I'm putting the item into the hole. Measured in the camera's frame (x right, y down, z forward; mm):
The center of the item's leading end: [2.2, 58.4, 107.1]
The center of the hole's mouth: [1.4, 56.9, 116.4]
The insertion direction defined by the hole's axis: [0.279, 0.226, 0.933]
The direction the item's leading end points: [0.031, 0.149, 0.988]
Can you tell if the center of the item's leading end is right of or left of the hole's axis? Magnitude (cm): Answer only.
right, 0.3 cm
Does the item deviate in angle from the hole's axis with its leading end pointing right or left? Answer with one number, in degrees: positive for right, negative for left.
-14.3
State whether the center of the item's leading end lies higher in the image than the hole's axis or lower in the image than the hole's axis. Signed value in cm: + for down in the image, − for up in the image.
0.4
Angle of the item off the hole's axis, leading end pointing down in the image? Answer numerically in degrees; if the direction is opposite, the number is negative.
-5.0
